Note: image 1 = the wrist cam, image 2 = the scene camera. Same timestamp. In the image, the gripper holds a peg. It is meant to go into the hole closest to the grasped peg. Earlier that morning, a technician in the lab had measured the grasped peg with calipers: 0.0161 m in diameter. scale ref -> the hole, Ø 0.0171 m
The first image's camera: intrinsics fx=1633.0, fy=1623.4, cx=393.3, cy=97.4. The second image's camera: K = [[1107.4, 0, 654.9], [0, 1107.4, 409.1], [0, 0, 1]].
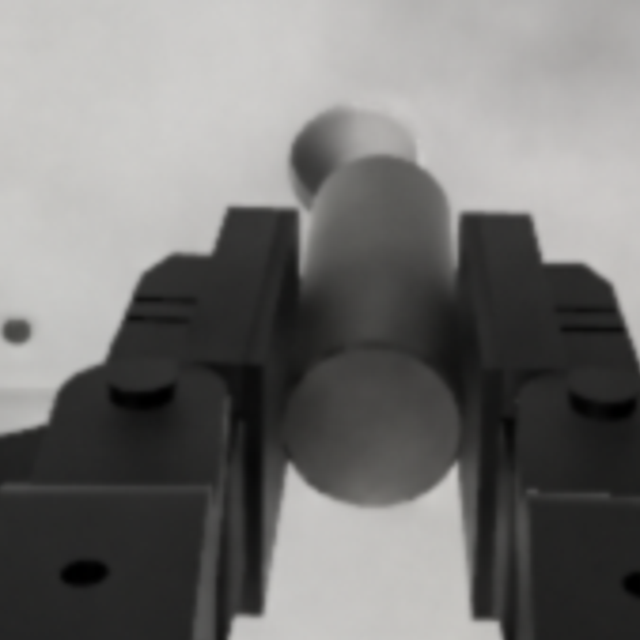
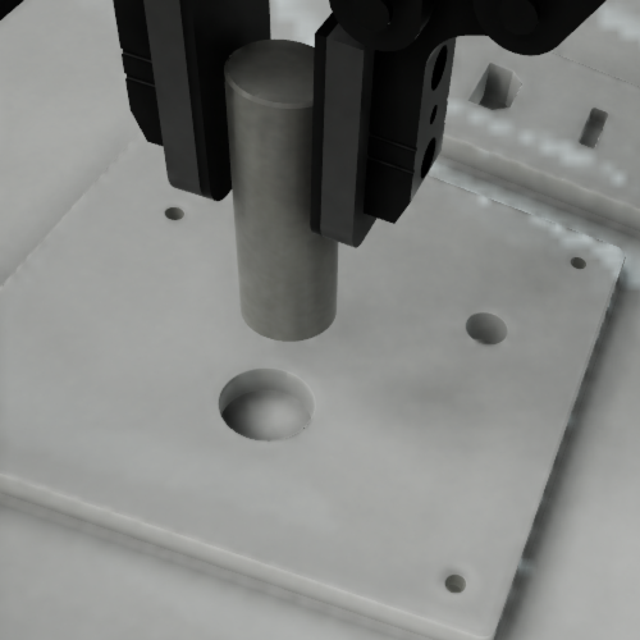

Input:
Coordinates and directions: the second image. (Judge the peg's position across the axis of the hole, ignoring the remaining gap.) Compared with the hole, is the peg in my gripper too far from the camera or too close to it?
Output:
It's too far from the camera.
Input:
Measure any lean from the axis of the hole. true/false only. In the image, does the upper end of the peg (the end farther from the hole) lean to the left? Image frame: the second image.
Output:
true
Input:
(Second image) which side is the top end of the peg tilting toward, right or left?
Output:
left
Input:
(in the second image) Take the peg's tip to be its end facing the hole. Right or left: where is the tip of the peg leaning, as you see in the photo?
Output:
right
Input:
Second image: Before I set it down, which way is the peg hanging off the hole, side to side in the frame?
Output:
Right
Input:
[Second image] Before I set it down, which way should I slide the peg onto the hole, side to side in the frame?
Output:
Left
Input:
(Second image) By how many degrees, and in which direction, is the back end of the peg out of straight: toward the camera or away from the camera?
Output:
2°, away from the camera
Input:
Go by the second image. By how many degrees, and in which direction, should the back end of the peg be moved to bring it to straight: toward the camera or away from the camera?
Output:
2°, toward the camera
